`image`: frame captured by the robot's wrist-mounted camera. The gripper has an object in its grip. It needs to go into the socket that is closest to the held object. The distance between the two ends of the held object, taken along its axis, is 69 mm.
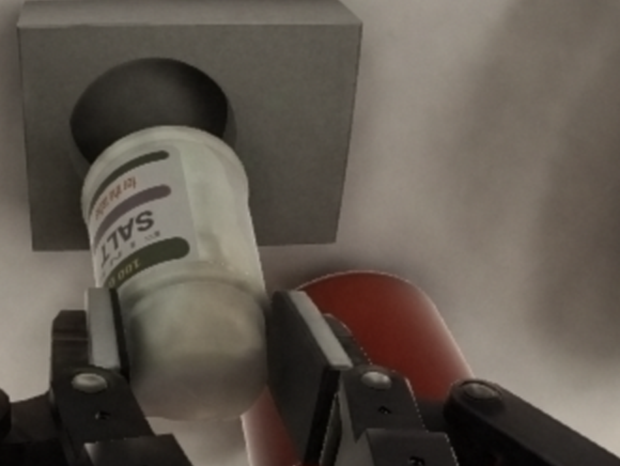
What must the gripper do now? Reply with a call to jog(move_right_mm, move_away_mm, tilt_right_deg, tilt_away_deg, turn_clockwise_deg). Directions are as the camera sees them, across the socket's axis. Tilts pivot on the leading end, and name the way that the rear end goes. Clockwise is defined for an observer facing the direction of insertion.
jog(-0.6, -14.1, -1, -8, 0)
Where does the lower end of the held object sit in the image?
[164, 194]
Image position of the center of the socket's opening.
[152, 138]
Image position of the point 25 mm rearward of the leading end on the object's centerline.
[176, 256]
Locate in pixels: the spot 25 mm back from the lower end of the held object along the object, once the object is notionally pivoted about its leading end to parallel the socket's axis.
[172, 245]
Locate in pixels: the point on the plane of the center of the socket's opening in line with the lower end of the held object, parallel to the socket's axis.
[162, 183]
